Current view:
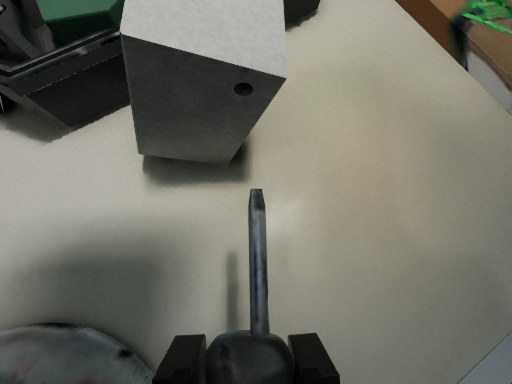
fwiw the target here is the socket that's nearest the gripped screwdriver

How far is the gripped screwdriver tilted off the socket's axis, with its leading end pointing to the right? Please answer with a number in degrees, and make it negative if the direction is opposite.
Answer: 0
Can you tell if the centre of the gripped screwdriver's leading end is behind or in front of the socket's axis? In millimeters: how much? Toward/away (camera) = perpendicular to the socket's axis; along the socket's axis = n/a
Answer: Behind, 3 mm
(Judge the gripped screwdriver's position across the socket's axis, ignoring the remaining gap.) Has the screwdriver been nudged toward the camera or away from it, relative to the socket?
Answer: Away from it
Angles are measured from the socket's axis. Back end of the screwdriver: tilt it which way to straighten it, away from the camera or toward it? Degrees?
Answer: Toward the camera, 3°
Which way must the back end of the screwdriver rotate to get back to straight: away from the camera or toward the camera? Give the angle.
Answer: Toward the camera, 3°
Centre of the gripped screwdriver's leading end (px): [256, 189]
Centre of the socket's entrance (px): [243, 89]
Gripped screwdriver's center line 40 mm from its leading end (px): [258, 336]
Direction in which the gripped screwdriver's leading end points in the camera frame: [-0.01, -0.97, 0.23]
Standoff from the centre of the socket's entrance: 33 mm
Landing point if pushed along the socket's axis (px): [254, 95]
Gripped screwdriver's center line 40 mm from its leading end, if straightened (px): [258, 339]
